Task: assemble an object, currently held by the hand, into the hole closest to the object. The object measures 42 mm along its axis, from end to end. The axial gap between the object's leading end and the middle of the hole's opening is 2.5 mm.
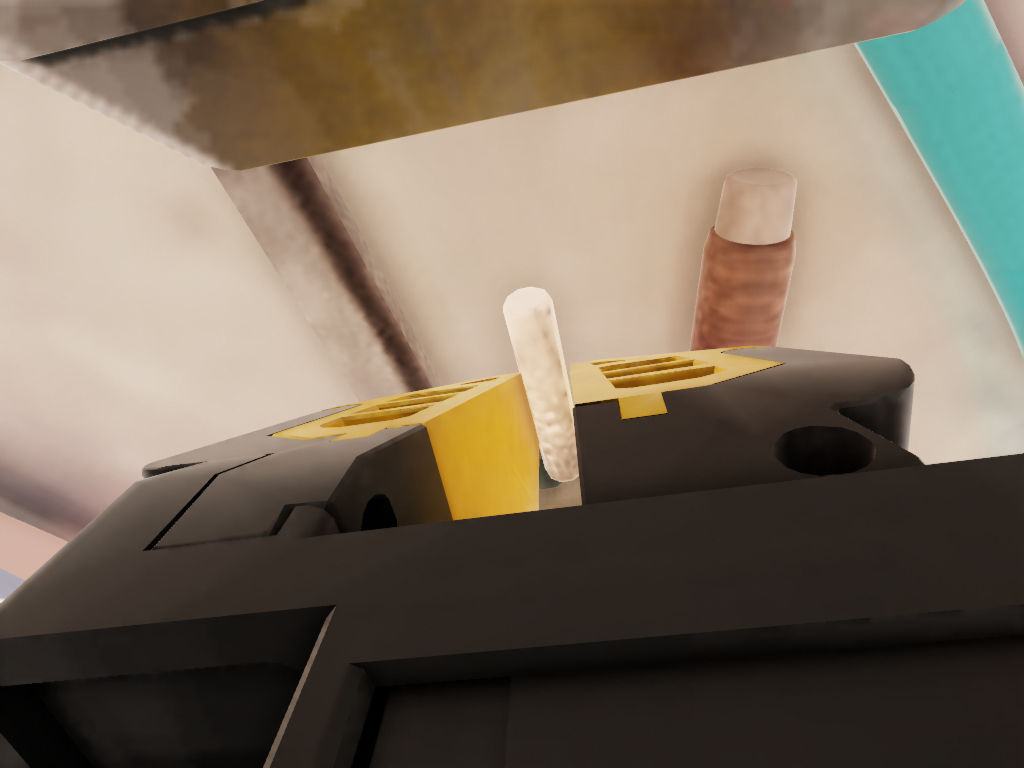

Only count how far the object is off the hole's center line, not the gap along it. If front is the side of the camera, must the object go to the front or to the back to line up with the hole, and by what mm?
To the back, 3.2 mm.
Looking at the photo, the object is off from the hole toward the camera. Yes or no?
Yes
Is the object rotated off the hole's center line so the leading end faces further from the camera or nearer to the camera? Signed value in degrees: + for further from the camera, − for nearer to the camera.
7
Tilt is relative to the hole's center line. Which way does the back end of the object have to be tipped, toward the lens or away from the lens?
Away from the lens
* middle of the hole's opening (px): (547, 472)
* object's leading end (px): (565, 469)
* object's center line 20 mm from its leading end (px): (549, 398)
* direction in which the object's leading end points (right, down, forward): [0.20, 0.73, 0.65]
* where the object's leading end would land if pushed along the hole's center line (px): (567, 478)
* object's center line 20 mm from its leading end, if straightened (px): (547, 390)
